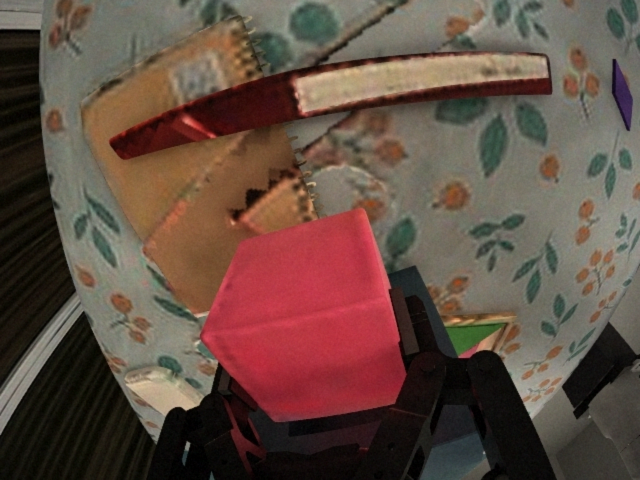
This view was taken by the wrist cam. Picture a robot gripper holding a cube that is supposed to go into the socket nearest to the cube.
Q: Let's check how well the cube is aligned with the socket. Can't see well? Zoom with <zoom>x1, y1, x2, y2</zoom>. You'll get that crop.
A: <zoom>210, 160, 530, 480</zoom>
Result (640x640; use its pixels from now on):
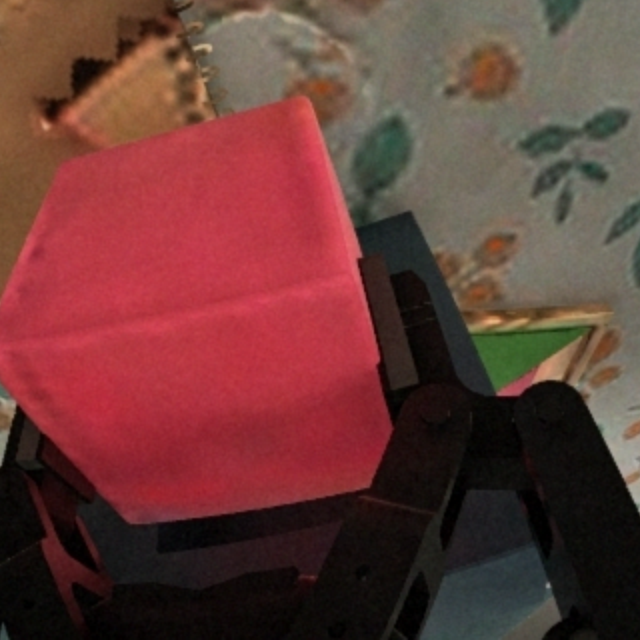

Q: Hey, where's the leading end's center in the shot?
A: (263, 397)

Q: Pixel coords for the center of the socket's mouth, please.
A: (269, 437)

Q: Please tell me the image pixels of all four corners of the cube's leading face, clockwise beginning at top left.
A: (152, 333), (369, 281), (420, 477), (130, 526)

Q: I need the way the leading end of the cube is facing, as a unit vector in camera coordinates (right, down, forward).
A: [0.31, 0.83, 0.47]

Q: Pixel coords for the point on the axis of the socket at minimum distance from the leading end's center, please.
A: (238, 379)

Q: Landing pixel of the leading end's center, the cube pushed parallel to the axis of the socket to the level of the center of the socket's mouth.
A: (293, 454)

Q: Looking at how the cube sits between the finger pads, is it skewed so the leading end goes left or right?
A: Left

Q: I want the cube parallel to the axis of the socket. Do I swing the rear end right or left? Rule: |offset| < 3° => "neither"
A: neither

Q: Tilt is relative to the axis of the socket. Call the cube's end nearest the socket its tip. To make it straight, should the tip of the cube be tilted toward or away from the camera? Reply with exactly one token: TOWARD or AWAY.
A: TOWARD

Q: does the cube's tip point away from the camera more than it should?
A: yes

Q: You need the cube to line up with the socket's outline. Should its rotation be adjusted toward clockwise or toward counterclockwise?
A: It should be adjusted toward counterclockwise.

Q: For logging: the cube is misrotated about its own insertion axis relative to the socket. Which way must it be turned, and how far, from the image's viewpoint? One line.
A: counterclockwise 2 degrees

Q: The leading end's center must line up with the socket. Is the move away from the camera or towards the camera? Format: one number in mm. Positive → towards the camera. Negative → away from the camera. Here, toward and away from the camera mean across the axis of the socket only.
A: -10.6
